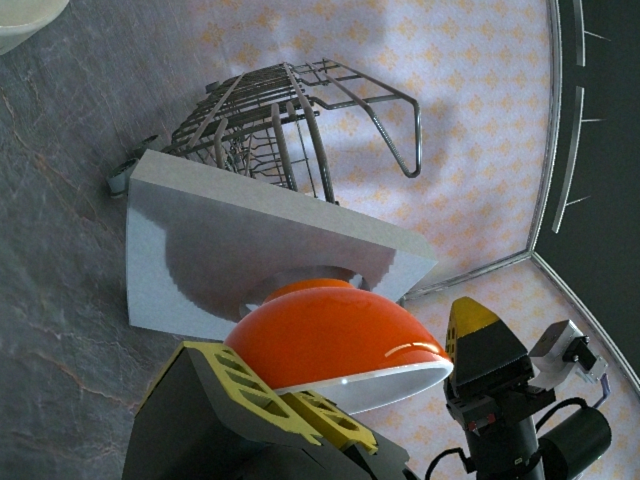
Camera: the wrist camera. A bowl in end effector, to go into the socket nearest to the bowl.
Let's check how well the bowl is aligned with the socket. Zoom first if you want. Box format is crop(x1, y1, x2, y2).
crop(190, 90, 490, 390)
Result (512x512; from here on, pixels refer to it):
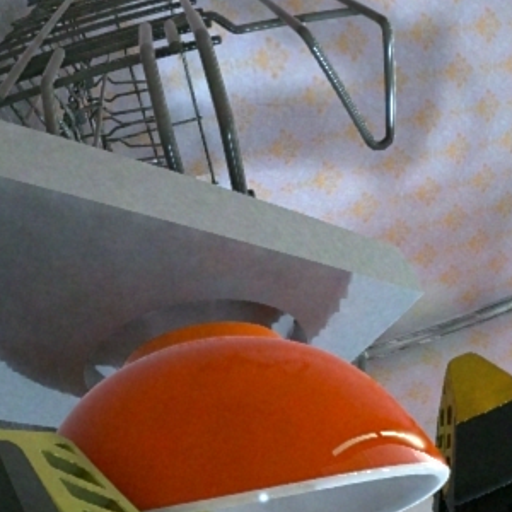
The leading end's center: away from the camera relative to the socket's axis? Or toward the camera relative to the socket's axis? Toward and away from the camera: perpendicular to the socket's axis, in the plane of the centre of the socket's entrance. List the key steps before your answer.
Leading end at (205, 366), socket at (198, 372)
Gap along the axis ≈ 12.9 mm
Pushed straight in, it lands at (199, 334)
Its miss has a component of 36.5 px toward the camera
Scale that way ≈ 1.51 px/mm
Offset = 36.5 / 1.51 = 24.2 mm
So: Toward
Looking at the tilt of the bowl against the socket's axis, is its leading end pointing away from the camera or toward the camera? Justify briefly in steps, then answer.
If it were straight, the bowl would be seen about 59° from end-on
It's seen about 62° from end-on
Its back end leans 62 - 59 = 3° away from the camera, so its leading end points toward the camera
So: Toward
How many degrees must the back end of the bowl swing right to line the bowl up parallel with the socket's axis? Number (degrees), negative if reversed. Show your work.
Leading end at (205, 366)
30 mm back along its center line: (221, 454)
If it were straight, that would be at (223, 452)
The difference has a component of 1.7 px left
At about 3.45 px/mm, that's 1.7 / 3.45 = 0.5 mm
Its back end leans asin(0.5 / 30) = 1° that way, so its leading end points right
So: 1
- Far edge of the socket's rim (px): (208, 418)
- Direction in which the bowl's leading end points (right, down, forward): [-0.17, -0.74, 0.65]
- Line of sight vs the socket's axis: 59 degrees
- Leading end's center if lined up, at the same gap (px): (204, 401)
